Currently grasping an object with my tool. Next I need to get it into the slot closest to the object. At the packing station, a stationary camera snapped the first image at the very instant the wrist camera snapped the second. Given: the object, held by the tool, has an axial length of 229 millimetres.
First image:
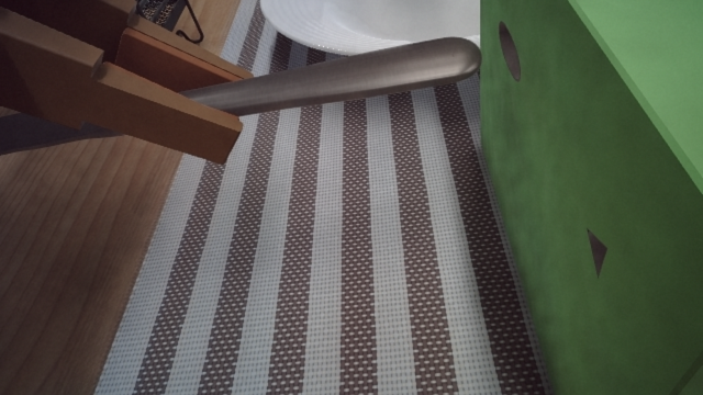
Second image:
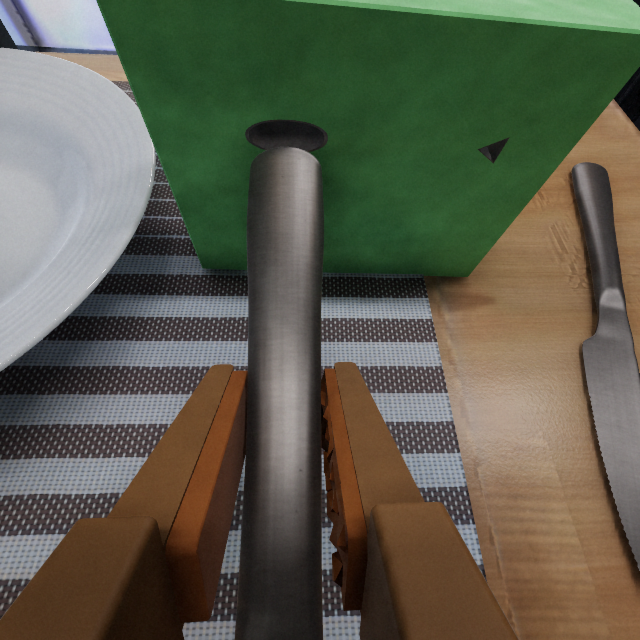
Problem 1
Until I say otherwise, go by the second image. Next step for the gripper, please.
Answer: It's lined up and straight, so slide it straight in.
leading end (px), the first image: (481, 53)
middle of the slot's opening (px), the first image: (508, 50)
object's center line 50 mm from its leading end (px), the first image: (295, 86)
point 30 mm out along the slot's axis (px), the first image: (394, 70)
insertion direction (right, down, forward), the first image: [0.98, -0.14, -0.14]
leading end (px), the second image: (286, 150)
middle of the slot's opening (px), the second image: (286, 137)
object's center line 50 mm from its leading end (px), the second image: (283, 298)
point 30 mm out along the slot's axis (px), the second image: (283, 210)
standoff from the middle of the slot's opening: 7.2 mm
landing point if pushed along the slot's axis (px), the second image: (287, 135)
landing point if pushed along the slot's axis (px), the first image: (509, 48)

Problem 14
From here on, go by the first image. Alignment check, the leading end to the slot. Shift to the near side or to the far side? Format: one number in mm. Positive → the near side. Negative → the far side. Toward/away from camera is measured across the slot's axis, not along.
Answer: -0.6
